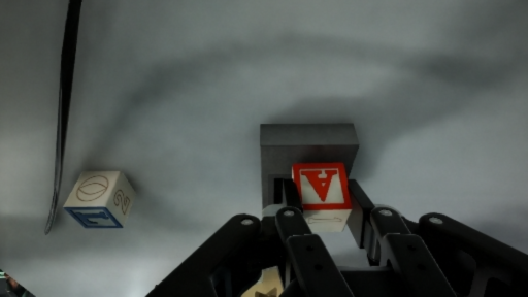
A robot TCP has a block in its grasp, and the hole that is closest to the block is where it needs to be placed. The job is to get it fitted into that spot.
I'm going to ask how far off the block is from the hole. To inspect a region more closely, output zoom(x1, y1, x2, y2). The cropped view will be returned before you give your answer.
zoom(260, 110, 410, 260)
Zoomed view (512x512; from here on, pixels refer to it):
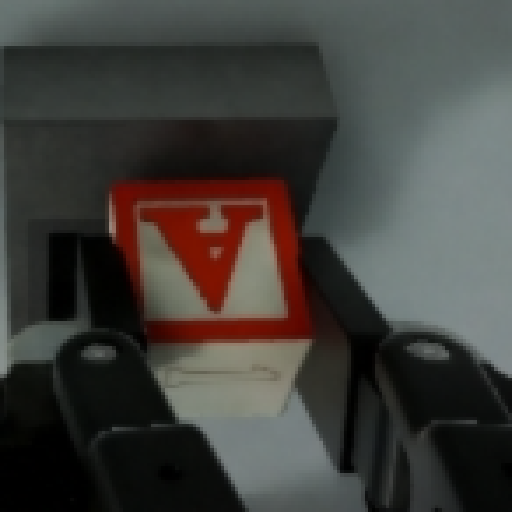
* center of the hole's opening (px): [136, 285]
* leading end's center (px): [189, 226]
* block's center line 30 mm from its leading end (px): [209, 381]
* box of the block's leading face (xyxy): [105, 176, 285, 270]
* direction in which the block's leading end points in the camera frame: [0.00, -0.79, 0.62]
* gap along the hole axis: 1.6 mm
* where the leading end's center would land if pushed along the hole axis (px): [188, 219]
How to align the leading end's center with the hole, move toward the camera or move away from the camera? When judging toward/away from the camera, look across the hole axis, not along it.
away
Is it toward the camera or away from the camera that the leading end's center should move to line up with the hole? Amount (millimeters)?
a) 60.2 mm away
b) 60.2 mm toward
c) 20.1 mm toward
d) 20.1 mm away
d
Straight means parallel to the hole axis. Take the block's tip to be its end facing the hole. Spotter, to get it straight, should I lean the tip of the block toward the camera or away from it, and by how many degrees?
Away from the camera, 4.6°
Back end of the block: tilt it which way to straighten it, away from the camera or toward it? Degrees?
Toward the camera, 4.6°
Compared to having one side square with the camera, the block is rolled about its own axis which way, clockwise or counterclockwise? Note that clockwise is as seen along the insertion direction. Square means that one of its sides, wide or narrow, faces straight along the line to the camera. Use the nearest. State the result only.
clockwise
